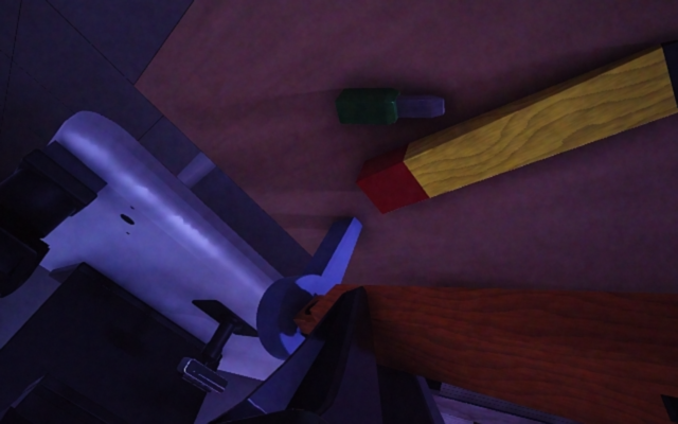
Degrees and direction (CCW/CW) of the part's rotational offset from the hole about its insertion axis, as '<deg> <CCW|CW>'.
18 CW

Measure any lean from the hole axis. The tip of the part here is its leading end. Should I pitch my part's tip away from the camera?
No.

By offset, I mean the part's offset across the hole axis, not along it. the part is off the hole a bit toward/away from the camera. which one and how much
toward, 5.9 mm

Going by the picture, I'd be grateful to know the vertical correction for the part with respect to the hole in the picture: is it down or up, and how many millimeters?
Down, 2.5 mm

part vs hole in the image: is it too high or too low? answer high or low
high

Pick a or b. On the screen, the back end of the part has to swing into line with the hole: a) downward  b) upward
b
